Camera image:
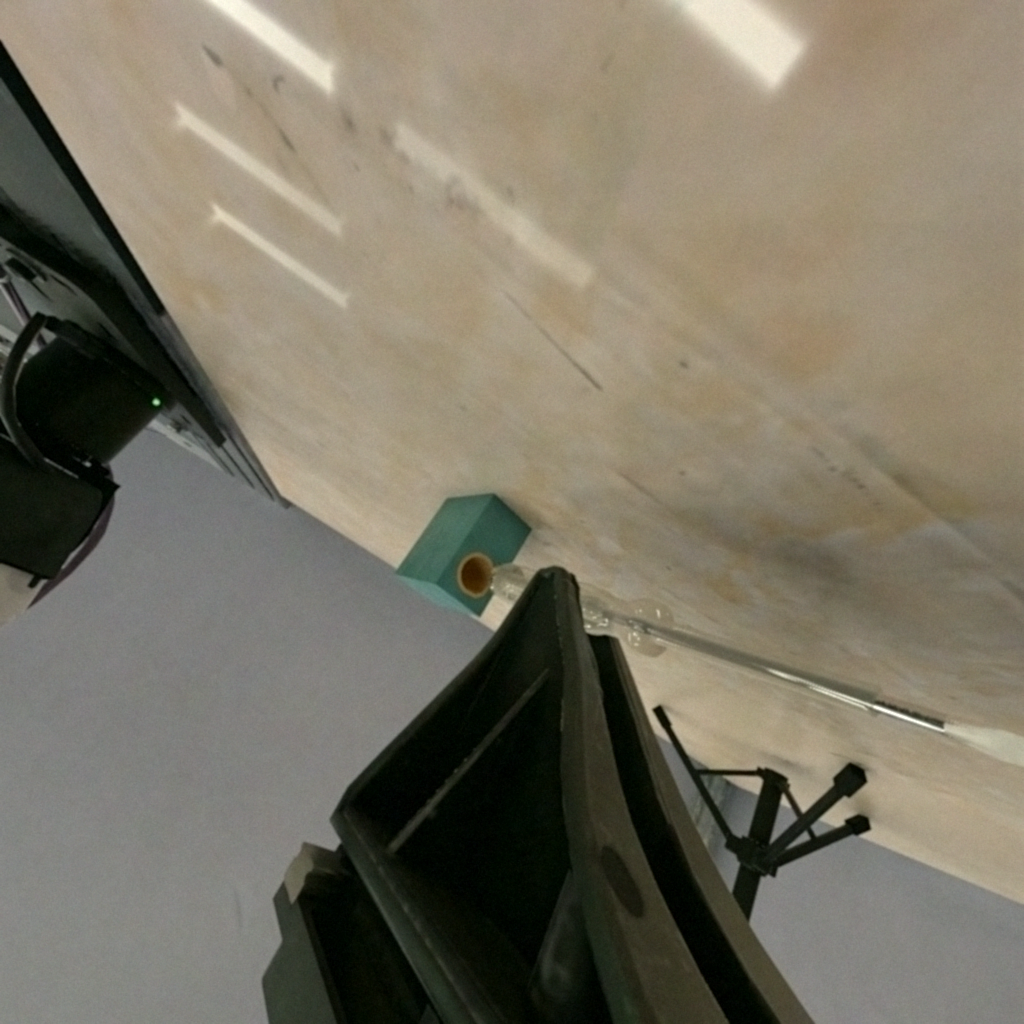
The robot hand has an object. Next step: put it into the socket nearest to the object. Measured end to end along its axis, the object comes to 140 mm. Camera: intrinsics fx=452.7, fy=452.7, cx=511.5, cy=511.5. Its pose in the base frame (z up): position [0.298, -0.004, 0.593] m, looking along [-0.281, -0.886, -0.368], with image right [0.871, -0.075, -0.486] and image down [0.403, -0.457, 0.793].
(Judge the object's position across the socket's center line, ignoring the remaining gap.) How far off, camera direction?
6 mm too close to the camera.

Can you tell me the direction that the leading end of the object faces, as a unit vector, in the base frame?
[-0.71, -0.70, -0.09]

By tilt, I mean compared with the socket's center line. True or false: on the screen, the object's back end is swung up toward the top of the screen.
False

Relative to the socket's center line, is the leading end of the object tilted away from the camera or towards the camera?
away

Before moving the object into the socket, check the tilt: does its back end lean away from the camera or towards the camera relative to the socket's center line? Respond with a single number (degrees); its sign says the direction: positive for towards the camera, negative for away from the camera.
2.6

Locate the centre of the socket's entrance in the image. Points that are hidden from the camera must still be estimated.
(476, 575)

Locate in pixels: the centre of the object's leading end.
(501, 579)

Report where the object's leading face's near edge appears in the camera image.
(487, 577)

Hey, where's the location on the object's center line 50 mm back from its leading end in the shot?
(589, 608)

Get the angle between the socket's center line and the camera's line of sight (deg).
31.4°

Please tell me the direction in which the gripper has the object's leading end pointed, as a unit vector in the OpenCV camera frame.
[-0.53, -0.04, 0.85]

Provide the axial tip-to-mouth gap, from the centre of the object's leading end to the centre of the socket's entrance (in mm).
29 mm

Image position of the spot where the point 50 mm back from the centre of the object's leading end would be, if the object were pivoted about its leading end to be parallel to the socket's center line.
(597, 596)

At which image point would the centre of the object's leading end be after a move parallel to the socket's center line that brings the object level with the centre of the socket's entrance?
(464, 573)

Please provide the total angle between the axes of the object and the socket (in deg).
5.0°
